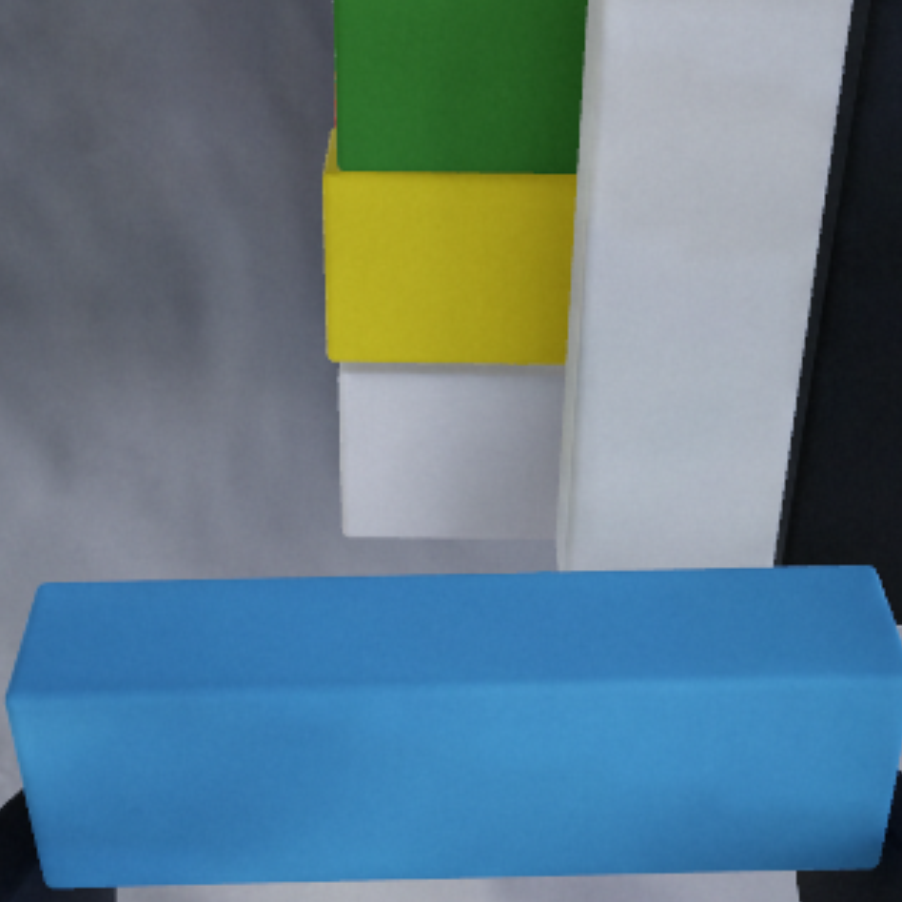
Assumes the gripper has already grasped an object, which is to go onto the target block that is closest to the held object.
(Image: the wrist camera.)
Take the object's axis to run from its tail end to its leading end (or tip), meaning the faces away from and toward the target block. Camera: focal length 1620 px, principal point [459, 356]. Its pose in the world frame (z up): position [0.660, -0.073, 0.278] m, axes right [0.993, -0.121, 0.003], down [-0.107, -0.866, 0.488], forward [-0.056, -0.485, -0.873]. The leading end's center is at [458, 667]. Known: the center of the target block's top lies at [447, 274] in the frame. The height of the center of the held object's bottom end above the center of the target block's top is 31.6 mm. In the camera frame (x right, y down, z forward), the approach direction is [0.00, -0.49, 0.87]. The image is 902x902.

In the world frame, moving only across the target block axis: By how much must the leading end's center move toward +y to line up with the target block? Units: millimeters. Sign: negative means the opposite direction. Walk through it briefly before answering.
Move to the right ≈ -0.8 mm, along [0.99, -0.12, 0.00]
Move further from the camera ≈ -12.3 mm, along [-0.12, -0.99, 0.00]
y: -0.8 × -0.12 + -12.3 × -0.99 = 12.3 mm
Final answer: 12.3

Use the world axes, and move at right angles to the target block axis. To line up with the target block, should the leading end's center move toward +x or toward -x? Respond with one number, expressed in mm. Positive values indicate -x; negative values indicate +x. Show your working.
Move to the right ≈ -0.8 mm, along [0.99, -0.12, 0.00]
Move further from the camera ≈ -12.3 mm, along [-0.12, -0.99, 0.00]
x: -0.8 × 0.99 + -12.3 × -0.12 = 0.7 mm
Final answer: -0.7

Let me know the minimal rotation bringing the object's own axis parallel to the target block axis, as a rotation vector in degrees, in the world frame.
[-4, -1, 0]

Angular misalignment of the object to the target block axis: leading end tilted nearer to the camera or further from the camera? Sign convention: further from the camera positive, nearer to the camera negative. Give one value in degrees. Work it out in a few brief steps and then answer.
Leading end at [458, 667]
10 mm back along its center line: [462, 788]
If it were straight, that would be at [459, 780]
The difference has a component of 8.6 px further from the camera
At about 12.76 px/mm, that's 8.6 / 12.76 = 0.7 mm
Its tail end leans asin(0.7 / 10) = 4° that way, so its leading end points nearer to the camera
Final answer: -4

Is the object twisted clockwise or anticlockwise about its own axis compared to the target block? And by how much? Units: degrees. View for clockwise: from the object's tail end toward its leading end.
anticlockwise, 1°

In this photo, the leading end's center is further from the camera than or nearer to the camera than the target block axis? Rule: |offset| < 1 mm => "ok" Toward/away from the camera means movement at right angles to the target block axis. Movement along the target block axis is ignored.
further

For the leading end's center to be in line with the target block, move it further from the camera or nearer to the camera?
nearer

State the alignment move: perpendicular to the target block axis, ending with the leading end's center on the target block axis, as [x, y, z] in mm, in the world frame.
[0.7, 12.3, 0.0]

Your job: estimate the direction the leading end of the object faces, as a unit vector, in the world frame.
[-0.01, 0.07, -1.00]

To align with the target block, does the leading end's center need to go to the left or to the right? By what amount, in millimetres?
left, 0.8 mm
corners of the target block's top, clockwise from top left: [316, 172], [578, 173], [569, 369], [324, 368]
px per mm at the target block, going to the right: 13.0
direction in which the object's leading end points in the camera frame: [-0.02, -0.55, 0.84]
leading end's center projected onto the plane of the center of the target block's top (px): [457, 410]
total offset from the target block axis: 12.3 mm
